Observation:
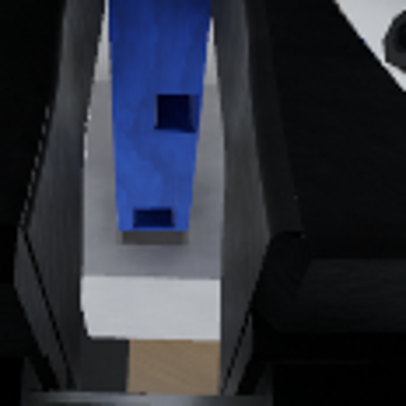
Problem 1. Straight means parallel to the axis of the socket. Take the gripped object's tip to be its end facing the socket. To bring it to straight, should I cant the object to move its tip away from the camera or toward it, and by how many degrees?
Tip away from the camera, 4.7°
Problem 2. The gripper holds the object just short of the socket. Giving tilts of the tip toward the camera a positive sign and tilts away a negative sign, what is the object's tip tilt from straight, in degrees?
+4.7°
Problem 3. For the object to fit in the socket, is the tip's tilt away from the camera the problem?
No
